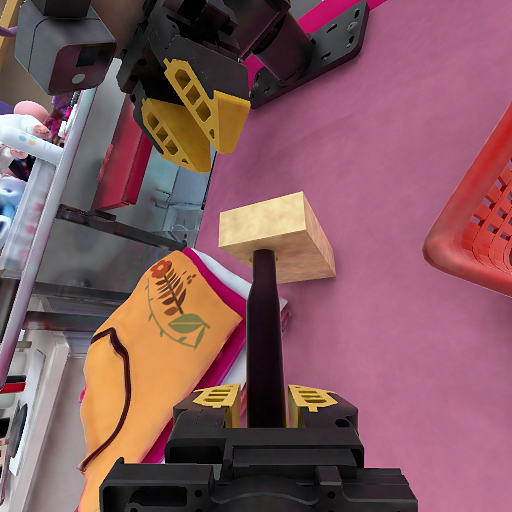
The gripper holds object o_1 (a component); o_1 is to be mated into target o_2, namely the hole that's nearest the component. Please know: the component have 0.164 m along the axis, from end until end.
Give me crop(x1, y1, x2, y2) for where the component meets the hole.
crop(180, 190, 340, 350)
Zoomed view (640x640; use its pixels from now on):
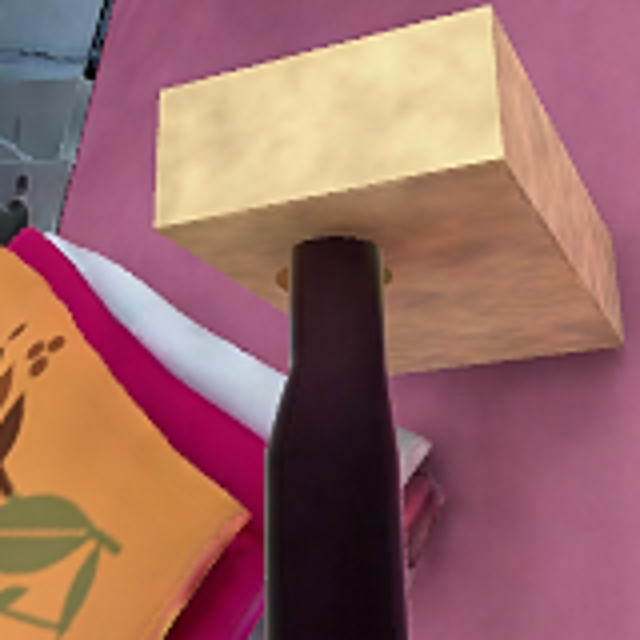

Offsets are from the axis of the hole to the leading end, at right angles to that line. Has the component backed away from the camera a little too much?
No
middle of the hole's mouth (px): [333, 278]
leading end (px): [334, 249]
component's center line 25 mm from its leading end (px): [334, 377]
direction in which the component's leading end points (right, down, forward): [0.01, -0.94, 0.35]

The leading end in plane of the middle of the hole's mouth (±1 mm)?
yes
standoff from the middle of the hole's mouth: 0 mm
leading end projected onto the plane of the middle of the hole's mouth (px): [334, 248]
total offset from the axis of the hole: 17 mm
